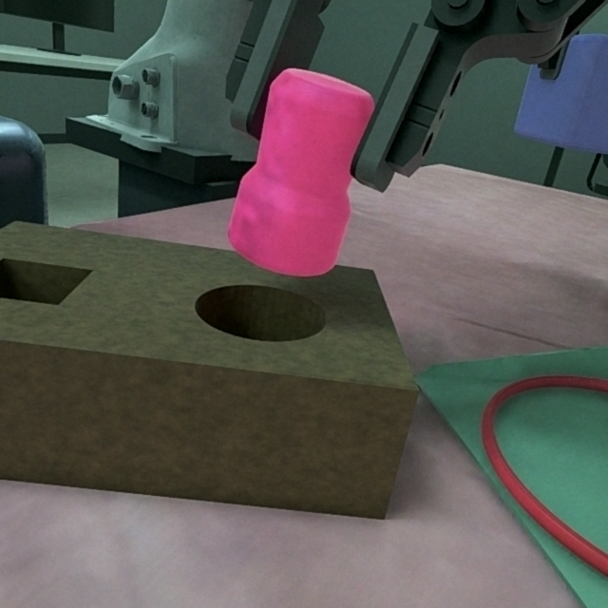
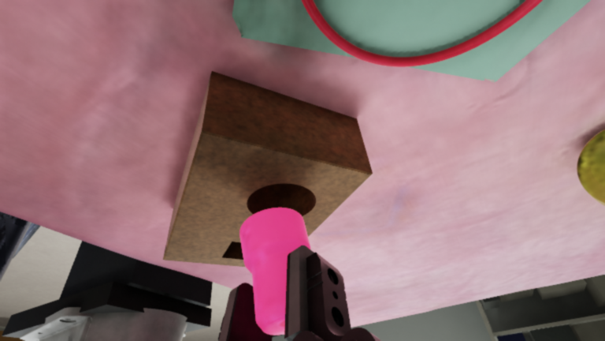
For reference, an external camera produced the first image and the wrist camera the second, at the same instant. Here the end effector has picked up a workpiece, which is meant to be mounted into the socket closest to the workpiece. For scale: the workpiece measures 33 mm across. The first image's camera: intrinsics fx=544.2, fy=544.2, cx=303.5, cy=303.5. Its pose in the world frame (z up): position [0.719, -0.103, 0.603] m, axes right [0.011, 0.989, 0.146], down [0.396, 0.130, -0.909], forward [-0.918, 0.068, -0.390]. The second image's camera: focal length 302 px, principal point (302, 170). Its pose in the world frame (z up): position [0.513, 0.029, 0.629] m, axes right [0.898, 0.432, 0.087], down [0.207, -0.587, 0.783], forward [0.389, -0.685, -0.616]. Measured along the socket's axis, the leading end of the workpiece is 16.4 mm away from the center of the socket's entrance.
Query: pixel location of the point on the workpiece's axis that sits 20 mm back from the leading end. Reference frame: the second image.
(279, 260)
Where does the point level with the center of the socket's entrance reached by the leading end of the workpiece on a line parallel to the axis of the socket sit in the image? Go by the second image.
(270, 198)
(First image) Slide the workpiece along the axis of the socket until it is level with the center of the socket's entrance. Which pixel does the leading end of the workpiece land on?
(274, 301)
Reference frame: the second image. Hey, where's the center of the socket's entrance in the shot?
(281, 203)
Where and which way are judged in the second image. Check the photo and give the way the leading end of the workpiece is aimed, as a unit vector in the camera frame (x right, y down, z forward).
[-0.24, -0.72, 0.65]
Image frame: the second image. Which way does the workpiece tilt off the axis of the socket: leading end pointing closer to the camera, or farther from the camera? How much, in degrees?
4 deg farther
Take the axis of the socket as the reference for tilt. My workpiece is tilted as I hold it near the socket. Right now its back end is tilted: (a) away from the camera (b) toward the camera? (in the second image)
b
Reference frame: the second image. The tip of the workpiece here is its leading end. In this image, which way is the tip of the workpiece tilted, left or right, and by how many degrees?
Left, 9 degrees
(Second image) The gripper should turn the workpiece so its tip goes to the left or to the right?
So the tip goes to the right.
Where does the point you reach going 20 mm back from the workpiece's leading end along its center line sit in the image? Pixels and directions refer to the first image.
(299, 187)
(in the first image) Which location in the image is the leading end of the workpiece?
(281, 250)
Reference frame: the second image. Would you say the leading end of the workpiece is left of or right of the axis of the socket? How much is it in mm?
5.9 mm left
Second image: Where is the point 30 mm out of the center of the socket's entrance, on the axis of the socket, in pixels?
(284, 254)
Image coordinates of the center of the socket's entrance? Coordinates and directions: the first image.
(261, 310)
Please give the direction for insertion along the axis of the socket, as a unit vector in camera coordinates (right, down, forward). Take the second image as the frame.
[-0.09, -0.78, 0.62]
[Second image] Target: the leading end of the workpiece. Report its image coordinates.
(271, 225)
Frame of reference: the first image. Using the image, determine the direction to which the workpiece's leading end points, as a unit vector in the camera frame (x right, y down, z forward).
[-0.27, 0.84, 0.47]
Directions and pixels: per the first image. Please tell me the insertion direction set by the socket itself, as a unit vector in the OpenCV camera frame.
[-0.15, 0.91, 0.39]
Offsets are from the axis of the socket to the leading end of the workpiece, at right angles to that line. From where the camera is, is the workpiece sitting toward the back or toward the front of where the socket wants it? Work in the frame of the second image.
front
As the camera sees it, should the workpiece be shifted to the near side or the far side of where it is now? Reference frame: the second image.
the far side
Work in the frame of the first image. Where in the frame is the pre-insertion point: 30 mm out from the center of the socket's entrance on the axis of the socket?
(274, 210)
